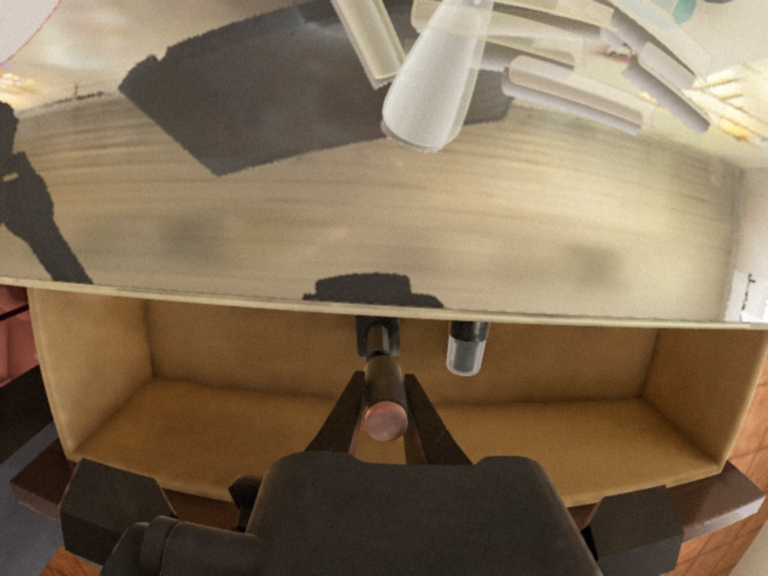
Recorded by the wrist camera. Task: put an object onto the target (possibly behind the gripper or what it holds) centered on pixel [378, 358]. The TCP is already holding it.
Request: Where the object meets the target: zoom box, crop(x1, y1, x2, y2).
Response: crop(290, 320, 420, 450)
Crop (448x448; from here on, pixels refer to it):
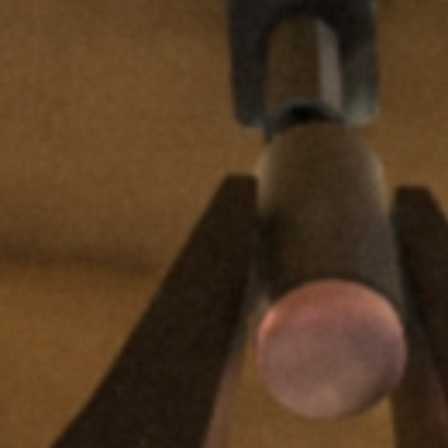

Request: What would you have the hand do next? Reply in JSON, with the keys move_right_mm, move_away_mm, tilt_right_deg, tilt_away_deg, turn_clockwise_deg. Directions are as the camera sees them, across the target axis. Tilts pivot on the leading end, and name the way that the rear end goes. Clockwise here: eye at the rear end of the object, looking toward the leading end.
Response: {"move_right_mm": -1.8, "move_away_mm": 3.7, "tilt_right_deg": -1, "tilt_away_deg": 1, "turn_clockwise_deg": 0}

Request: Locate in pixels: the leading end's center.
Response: (318, 180)

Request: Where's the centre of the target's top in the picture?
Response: (304, 134)

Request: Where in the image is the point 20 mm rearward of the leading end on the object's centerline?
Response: (323, 246)

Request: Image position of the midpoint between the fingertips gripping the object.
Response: (311, 205)

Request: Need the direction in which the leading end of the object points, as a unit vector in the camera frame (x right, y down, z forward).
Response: [-0.03, -0.20, 0.98]

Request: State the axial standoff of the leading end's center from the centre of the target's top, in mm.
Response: 24

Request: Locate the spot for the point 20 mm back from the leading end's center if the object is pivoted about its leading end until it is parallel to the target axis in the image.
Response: (321, 250)

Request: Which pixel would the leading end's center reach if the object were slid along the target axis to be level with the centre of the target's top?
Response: (315, 111)
